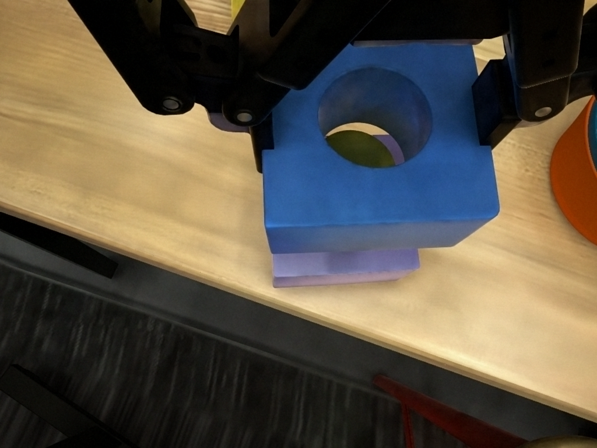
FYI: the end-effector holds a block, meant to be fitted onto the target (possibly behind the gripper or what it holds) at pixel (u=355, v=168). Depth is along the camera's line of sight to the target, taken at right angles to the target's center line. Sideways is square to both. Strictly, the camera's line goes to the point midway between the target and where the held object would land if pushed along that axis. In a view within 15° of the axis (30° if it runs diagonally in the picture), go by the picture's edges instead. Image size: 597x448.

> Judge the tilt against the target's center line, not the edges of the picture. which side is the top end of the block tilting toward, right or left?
left
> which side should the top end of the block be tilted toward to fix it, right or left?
right
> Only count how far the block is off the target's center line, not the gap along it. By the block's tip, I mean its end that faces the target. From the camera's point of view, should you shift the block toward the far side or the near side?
The far side
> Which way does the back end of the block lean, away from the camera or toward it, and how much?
Toward the camera, 2 degrees.
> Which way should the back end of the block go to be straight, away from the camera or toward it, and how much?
Away from the camera, 2 degrees.
